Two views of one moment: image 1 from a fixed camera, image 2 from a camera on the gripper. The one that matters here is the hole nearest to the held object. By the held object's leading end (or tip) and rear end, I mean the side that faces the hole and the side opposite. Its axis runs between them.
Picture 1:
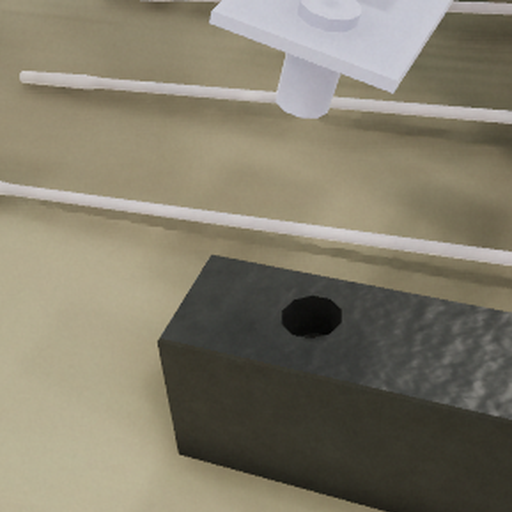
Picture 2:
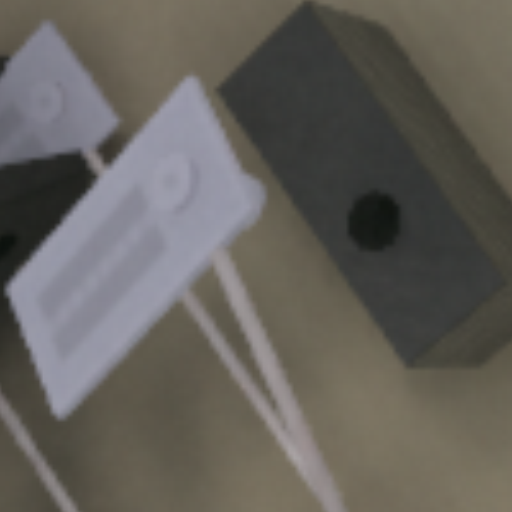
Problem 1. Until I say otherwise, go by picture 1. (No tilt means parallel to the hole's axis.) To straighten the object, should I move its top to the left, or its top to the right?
Top to the left

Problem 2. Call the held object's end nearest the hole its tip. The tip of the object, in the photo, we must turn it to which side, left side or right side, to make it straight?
right

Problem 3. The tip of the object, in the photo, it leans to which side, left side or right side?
left
